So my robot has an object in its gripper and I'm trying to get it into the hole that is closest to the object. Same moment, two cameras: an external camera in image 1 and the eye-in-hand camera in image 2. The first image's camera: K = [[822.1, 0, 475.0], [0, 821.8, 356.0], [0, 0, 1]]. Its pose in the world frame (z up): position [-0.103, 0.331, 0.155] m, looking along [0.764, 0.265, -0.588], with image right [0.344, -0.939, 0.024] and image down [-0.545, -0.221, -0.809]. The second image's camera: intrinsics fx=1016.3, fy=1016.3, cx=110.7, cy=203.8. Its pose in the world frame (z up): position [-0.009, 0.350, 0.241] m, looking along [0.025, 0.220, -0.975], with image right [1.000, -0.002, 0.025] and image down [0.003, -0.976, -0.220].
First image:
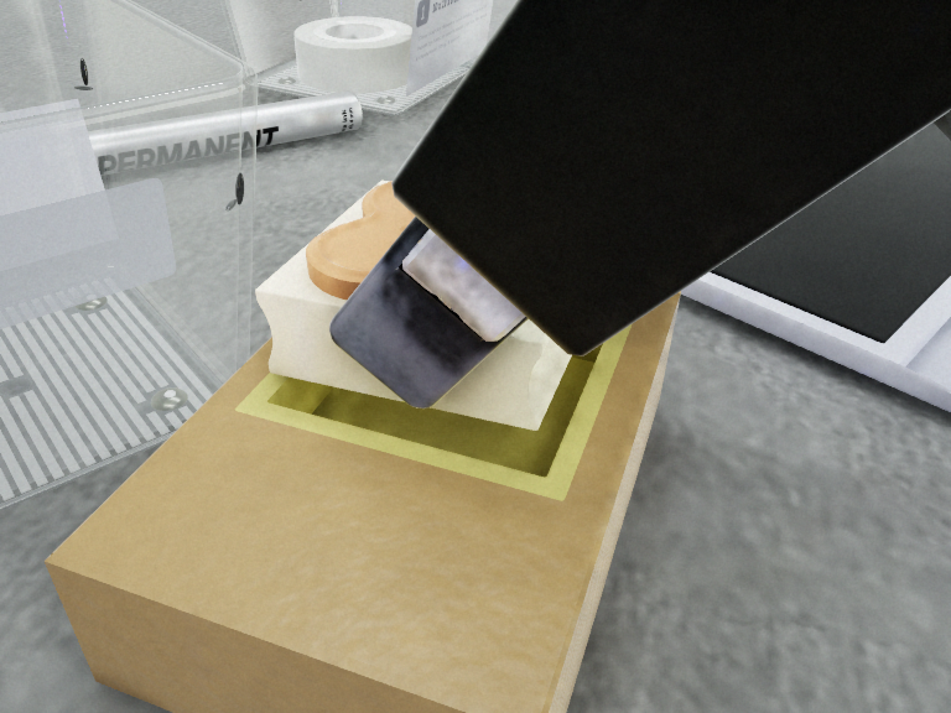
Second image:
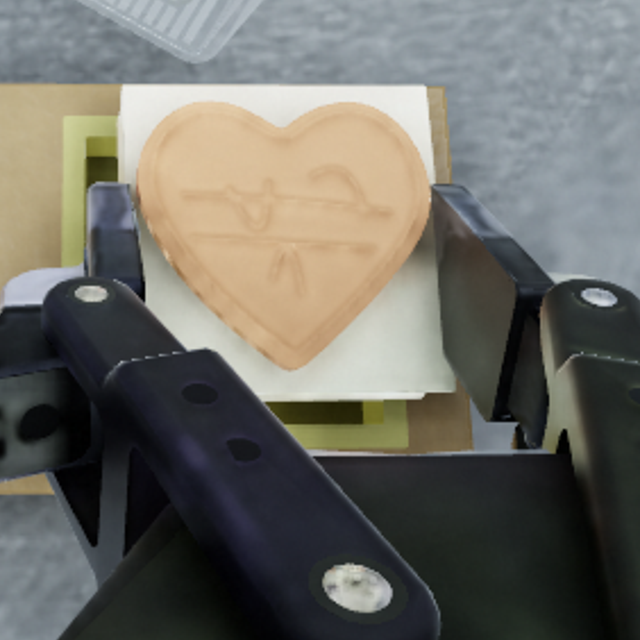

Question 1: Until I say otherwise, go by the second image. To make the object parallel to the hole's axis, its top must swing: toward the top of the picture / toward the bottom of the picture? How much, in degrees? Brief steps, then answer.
Leading end at (263, 255)
20 mm back along its center line: (287, 229)
If it were straight, that would be at (285, 233)
The difference has a component of 4.6 px toward the top of the picture
At about 6.22 px/mm, that's 4.6 / 6.22 = 0.7 mm
Its top leans asin(0.7 / 20) = 2° that way, so its leading end points toward the bottom of the picture
=> 2° down
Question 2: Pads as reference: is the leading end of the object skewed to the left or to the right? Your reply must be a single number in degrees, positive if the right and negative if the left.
0
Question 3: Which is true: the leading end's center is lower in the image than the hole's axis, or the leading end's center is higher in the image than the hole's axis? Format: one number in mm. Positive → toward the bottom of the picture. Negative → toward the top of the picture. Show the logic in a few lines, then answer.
Leading end at (263, 255), hole at (230, 276)
Gap along the axis ≈ 1.9 mm
Pushed straight in, it lands at (261, 257)
Its miss has a component of 19.4 px toward the top of the picture
Scale that way ≈ 5.55 px/mm
Offset = 19.4 / 5.55 = 3.5 mm
=> -3.5
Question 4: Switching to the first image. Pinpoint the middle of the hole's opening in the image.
(455, 354)
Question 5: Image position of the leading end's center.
(449, 327)
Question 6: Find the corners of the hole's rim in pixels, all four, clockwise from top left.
(390, 266), (615, 314), (546, 477), (266, 402)
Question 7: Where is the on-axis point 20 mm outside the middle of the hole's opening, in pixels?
(456, 263)
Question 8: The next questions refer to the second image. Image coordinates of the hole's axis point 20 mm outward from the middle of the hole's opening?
(248, 257)
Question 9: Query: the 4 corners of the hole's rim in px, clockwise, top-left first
(85, 136), (367, 138), (384, 424), (84, 425)
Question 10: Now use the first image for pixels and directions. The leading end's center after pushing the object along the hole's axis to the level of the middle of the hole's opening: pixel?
(449, 335)
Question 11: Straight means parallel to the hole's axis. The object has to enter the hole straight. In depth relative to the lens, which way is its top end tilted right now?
Away from the lens
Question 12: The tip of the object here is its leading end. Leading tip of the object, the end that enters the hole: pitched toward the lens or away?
Toward the lens
